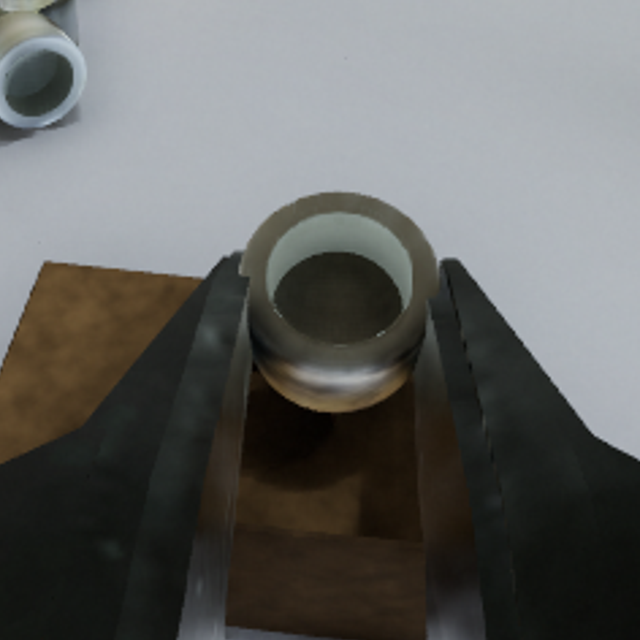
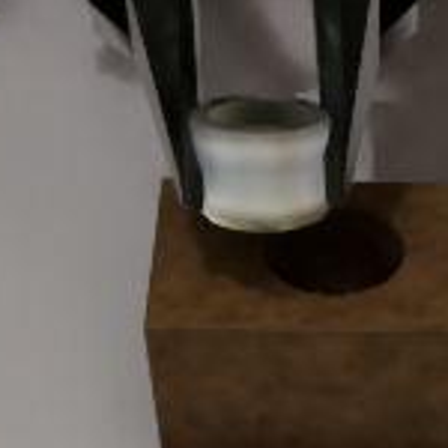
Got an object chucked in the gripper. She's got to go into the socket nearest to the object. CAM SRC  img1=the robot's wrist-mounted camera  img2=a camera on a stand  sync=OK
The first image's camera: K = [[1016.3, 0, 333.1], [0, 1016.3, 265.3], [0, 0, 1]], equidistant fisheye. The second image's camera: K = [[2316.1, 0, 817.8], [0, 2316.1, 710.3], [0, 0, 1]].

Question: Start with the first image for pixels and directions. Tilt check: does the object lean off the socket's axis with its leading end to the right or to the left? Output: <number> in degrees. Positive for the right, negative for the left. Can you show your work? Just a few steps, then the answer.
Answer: Leading end at [335, 336]
10 mm back along its center line: [339, 286]
If it were straight, that would be at [341, 250]
The difference has a component of 2.8 px to the left
At about 13.23 px/mm, that's 2.8 / 13.23 = 0.2 mm
Its tail end leans asin(0.2 / 10) = 1° that way, so its leading end points to the right
So: +1
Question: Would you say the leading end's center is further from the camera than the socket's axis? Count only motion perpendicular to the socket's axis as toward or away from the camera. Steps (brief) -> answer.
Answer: The first image: leading end at [335, 336], socket at [249, 393]
The second image: leading end at [266, 216], socket at [334, 250]
Let g be the gap along the axis, d the offset away from the first image's camera, and s the offset to the right in the first image
s ≈ 7.2 mm
In the first image it looks 4.6 mm out along the axis: 0.61 g + 0.79 d - 0.05 s = 4.6
In the second image it looks 3.8 mm out along the axis: 0.79 g - 0.61 d - 0.03 s = 3.8
Solving: g = 6.2 mm, d = 1.5 mm
So: yes
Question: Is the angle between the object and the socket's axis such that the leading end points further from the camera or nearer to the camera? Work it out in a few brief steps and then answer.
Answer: If it were straight, the object would be seen about 41° from end-on
It's seen about 22° from end-on
Its tail end leans 41 - 22 = 19° nearer to the camera, so its leading end points further from the camera
So: further
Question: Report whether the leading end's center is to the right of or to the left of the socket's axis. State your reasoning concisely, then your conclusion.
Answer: Leading end at [335, 336], socket at [249, 393]
Gap along the axis ≈ 6.2 mm
Pushed straight in, it lands at [332, 382]
Its miss has a component of 82.6 px to the right
Scale that way ≈ 11.42 px/mm
Offset = 82.6 / 11.42 = 7.2 mm
So: right
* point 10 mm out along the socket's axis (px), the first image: [247, 316]
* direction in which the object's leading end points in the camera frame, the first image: [-0.03, 0.44, 0.90]
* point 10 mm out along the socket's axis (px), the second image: [329, 177]
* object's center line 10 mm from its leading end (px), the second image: [260, 127]
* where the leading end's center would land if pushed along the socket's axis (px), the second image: [270, 261]
